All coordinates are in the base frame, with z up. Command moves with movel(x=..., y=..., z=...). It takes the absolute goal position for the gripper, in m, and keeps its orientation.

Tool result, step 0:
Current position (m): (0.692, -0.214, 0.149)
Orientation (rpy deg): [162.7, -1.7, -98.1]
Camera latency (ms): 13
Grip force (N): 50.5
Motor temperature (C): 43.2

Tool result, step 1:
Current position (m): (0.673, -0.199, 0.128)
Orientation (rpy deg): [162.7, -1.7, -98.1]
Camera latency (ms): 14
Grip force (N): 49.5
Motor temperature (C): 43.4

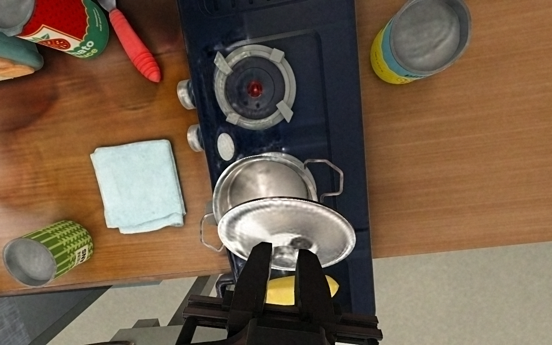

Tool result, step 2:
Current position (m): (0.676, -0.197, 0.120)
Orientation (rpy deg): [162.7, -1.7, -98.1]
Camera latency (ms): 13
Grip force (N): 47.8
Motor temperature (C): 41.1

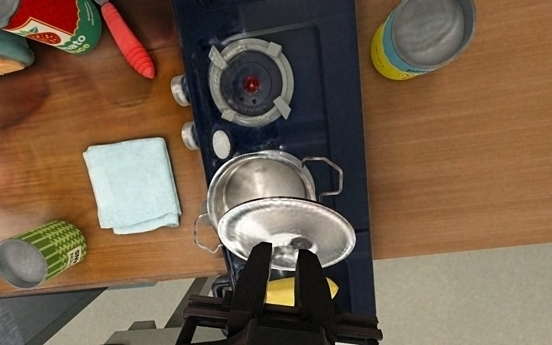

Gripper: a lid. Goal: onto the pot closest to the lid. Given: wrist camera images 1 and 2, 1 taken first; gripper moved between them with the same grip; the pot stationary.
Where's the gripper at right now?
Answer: (0.676, -0.197, 0.120)
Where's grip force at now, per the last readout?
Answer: 47.8 N
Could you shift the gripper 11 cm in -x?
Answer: movel(x=0.566, y=-0.197, z=0.120)
